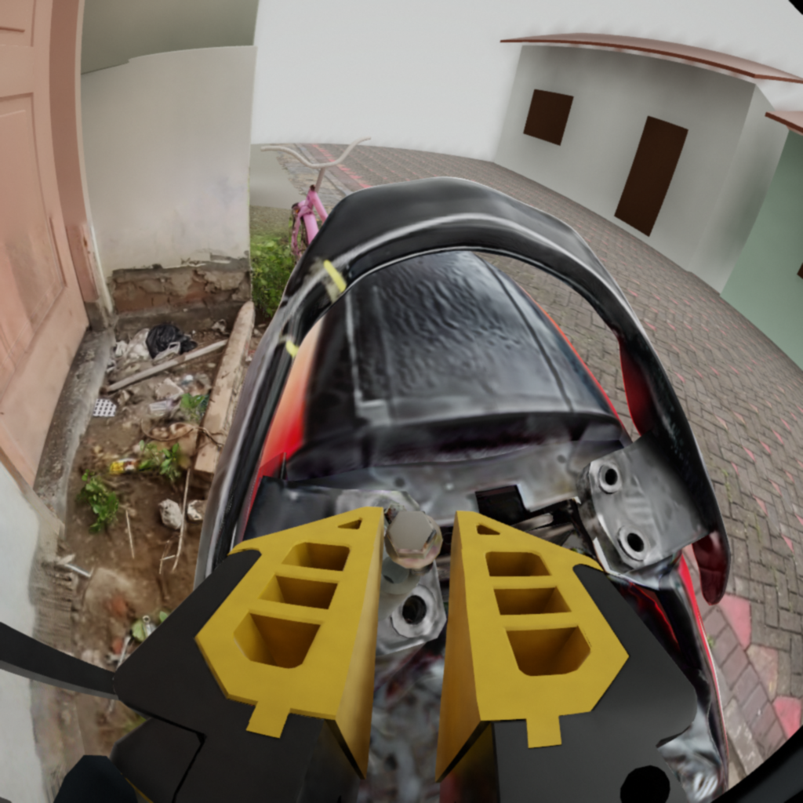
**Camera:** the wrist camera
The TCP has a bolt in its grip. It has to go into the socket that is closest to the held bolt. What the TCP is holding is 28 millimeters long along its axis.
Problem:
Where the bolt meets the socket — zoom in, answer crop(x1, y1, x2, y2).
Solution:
crop(350, 480, 520, 650)
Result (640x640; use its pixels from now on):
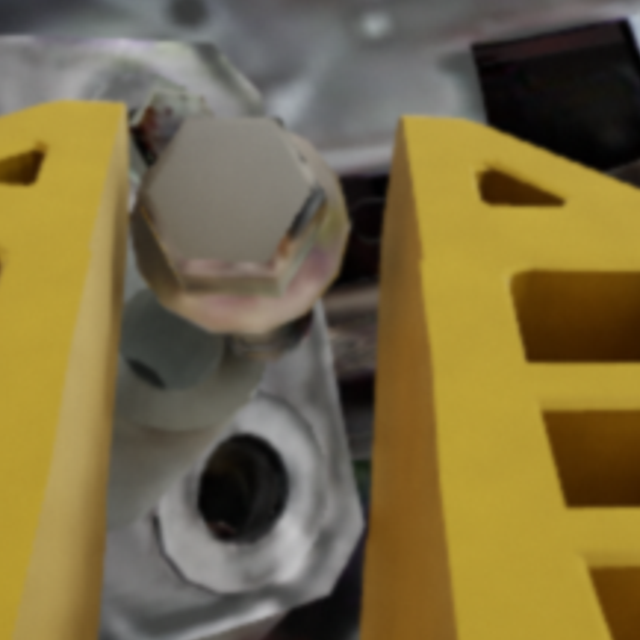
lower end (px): (267, 320)
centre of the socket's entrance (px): (170, 336)
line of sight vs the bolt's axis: 16 degrees
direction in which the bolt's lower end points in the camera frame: [0.12, 0.63, 0.77]
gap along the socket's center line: 1.9 mm
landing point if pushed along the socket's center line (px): (259, 329)
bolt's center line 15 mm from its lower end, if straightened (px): (331, 238)

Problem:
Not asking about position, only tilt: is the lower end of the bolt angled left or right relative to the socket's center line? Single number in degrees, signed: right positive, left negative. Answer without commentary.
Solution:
21

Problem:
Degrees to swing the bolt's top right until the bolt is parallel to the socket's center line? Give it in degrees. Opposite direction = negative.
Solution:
21

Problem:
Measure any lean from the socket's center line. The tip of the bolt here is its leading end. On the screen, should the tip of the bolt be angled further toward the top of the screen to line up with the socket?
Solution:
No

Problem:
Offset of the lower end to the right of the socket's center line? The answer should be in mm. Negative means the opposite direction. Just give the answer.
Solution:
6.9

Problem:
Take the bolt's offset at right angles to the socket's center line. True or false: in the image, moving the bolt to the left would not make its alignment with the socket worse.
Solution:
True

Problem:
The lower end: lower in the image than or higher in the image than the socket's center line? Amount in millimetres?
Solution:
1.2 mm higher

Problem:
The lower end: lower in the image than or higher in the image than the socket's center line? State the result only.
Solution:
higher

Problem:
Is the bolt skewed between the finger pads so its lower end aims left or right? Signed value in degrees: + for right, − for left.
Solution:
6
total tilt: 22 degrees
